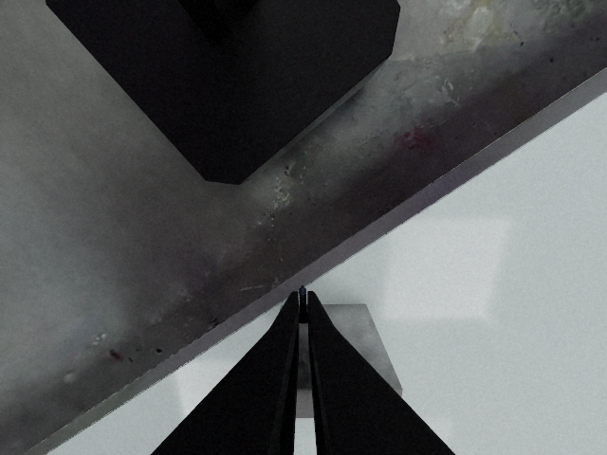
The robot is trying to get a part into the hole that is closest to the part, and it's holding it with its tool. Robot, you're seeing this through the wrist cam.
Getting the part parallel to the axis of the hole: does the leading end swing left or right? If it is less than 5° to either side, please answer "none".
none

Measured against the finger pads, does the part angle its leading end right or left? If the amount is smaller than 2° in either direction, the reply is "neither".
neither

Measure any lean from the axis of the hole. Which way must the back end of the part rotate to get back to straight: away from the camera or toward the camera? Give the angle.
Away from the camera, 4°

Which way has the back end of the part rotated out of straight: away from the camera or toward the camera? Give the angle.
Toward the camera, 4°

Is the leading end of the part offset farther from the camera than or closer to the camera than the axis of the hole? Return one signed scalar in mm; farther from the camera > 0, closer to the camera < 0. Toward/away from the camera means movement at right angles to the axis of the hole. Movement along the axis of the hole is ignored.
3.6

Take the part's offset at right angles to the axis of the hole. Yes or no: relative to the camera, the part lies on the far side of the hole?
Yes

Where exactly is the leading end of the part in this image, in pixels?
(303, 318)

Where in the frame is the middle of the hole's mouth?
(310, 357)

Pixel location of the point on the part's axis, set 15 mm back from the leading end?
(302, 292)

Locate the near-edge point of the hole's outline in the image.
(310, 364)

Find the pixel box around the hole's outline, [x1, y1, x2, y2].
[301, 350, 318, 364]

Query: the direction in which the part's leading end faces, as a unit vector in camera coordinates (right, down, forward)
[0.02, 0.93, 0.36]

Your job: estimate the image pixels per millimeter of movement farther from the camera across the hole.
1.7

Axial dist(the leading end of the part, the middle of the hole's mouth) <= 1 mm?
no

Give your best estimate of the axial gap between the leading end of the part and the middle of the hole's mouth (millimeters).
19.7 mm

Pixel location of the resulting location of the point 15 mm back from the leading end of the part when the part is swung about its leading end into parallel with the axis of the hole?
(302, 290)

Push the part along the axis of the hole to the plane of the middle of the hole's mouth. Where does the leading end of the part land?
(304, 351)
